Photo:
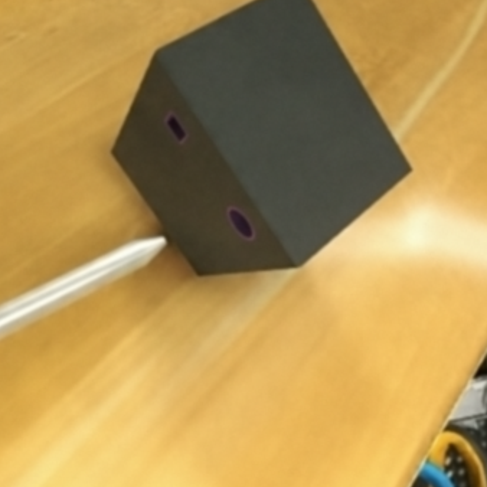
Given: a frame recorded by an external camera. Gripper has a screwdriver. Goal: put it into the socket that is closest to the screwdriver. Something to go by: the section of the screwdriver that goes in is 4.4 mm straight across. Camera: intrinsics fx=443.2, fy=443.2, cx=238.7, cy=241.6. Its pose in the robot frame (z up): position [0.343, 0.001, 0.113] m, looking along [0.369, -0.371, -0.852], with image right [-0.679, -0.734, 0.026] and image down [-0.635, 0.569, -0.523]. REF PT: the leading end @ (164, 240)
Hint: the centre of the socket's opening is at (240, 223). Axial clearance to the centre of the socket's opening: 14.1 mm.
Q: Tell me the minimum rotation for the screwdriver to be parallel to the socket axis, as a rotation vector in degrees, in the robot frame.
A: [-6, 0, 7]

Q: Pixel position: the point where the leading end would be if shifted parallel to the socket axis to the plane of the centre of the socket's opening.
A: (227, 195)

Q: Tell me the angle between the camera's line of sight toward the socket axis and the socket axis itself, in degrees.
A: 66.6

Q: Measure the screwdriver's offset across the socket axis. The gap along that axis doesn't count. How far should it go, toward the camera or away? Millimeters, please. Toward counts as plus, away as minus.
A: -3 mm

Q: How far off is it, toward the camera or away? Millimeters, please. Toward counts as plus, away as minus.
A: +3 mm

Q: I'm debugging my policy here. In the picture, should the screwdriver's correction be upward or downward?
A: Downward

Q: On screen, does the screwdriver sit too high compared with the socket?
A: Yes

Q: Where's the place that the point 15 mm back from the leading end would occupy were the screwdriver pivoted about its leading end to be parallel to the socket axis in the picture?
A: (86, 295)

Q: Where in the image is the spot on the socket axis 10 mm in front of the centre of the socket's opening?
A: (199, 255)

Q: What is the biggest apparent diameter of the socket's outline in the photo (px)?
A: 34

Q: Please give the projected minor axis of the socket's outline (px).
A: 13

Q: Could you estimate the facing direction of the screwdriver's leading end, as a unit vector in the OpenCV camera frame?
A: [0.80, -0.43, 0.41]

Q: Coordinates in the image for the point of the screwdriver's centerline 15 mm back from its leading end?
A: (78, 282)

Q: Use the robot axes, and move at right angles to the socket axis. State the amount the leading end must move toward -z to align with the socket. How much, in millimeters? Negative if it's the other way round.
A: 5

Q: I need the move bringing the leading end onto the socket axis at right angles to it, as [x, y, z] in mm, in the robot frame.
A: [-3.8, 0.0, -4.8]

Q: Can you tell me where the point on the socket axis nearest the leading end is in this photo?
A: (180, 268)
